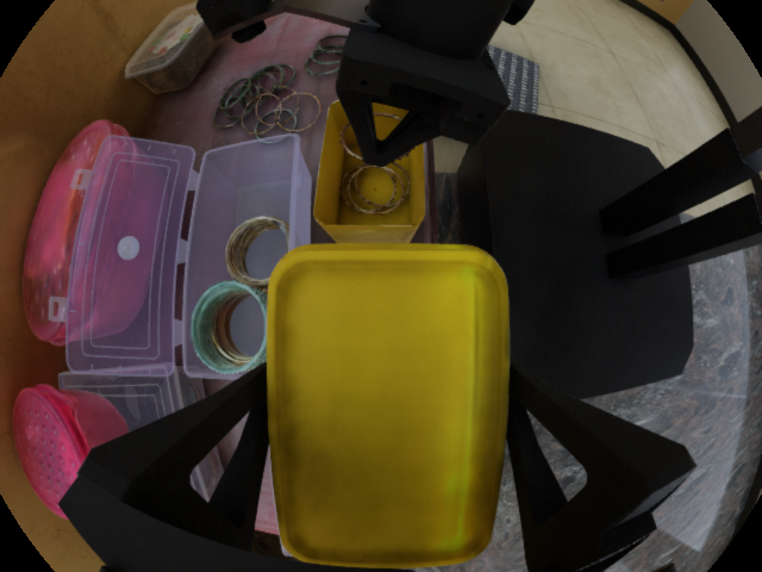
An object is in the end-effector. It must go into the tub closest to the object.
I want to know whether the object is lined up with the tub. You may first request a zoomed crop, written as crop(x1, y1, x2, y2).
crop(270, 40, 520, 290)
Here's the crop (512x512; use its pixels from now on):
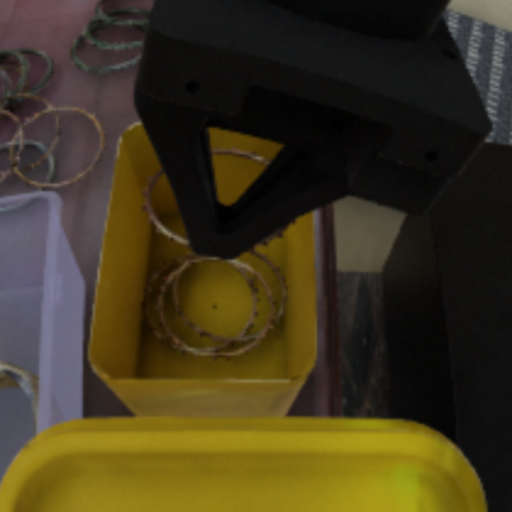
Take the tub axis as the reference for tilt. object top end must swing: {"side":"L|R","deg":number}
{"side":"L","deg":3}
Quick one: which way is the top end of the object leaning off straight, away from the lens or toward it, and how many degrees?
Away from the lens, 10°
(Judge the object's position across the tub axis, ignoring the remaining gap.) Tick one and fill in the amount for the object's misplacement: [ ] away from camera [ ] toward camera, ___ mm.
Away from camera, 2 mm
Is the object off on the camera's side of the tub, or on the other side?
the other side
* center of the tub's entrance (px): (207, 233)
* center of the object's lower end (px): (221, 198)
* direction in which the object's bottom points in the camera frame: [-0.03, 0.32, 0.95]
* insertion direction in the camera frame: [0.01, 0.14, 0.99]
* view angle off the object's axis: 47 degrees
